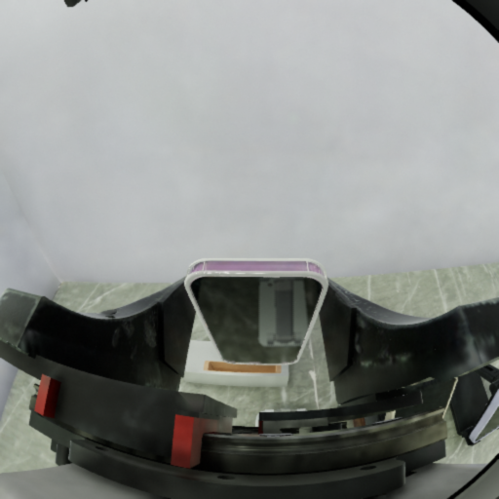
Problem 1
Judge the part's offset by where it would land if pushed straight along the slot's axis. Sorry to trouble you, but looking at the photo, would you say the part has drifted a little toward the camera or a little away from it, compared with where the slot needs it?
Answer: toward

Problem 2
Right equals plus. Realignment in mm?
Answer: -20 mm

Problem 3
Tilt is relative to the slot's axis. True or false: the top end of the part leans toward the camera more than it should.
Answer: True
